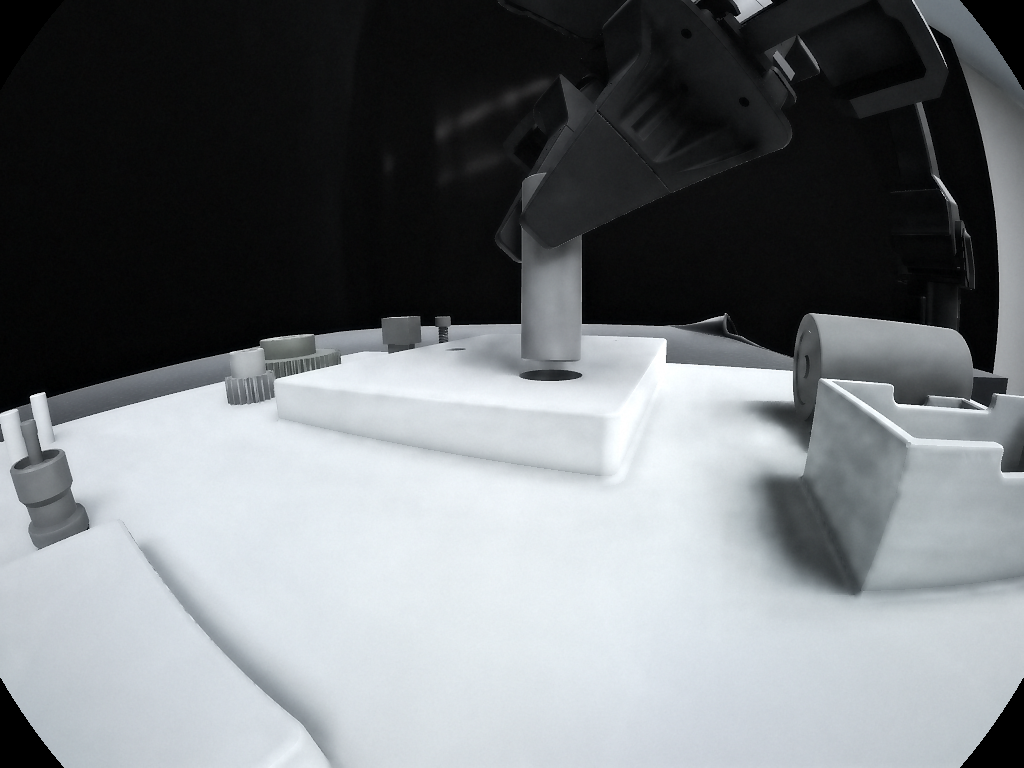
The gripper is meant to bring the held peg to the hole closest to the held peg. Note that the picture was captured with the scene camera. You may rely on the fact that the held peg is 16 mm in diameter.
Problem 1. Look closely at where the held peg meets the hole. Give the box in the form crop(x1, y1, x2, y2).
crop(470, 180, 700, 410)
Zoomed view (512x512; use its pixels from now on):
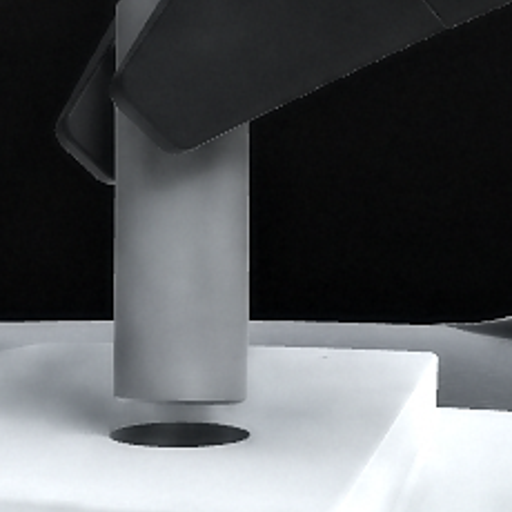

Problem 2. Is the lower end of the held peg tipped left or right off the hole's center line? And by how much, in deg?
1 degree left

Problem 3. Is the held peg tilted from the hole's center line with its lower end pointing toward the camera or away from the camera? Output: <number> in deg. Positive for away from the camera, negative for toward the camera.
-5

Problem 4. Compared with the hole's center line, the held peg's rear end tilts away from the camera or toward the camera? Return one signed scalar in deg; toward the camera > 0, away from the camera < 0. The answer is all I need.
-5

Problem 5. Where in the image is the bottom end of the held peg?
(180, 401)

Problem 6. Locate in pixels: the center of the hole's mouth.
(179, 433)

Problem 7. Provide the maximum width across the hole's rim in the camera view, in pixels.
140

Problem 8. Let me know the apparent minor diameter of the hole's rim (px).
26

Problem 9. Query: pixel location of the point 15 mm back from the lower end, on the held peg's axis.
(181, 275)

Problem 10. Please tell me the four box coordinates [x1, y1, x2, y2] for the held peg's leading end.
[113, 397, 247, 405]

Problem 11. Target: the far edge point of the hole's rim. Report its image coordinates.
(179, 421)

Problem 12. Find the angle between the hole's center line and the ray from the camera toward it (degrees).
79

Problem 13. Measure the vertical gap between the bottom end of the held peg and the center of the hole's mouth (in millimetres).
3.9

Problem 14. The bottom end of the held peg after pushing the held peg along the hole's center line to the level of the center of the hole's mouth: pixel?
(180, 433)

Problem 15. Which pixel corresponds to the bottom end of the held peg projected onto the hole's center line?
(179, 401)
